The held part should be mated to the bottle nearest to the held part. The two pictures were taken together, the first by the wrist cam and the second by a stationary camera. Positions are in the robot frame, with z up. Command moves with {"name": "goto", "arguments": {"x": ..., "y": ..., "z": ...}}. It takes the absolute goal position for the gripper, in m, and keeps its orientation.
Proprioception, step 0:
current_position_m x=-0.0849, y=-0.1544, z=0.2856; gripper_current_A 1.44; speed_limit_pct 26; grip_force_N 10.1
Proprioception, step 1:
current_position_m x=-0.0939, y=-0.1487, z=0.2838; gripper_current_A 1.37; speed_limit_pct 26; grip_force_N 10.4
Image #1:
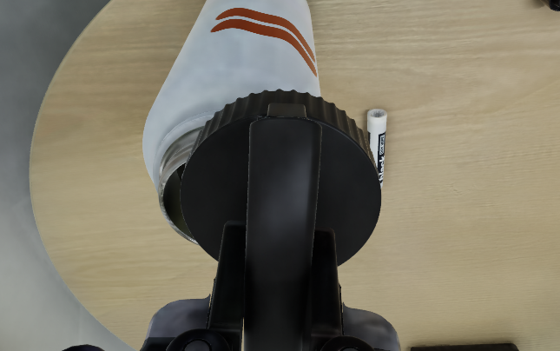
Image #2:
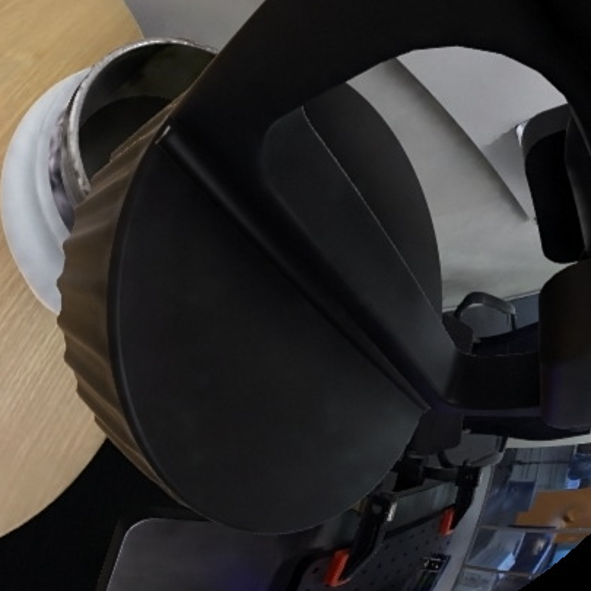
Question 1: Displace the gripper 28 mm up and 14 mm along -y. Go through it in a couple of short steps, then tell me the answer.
Now at x=-0.0939, y=-0.1487, z=0.2838
Move by x=0.0000, y=-0.0140, z=0.0280
x: -0.0939 + 0.0000 = -0.0939
y: -0.1487 - 0.0140 = -0.1627
z: 0.2838 + 0.0280 = 0.3118
Answer: {"name": "goto", "arguments": {"x": -0.0939, "y": -0.1627, "z": 0.3118}}

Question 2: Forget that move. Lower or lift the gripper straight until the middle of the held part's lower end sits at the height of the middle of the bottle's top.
{"name": "goto", "arguments": {"x": -0.0939, "y": -0.1487, "z": 0.2744}}
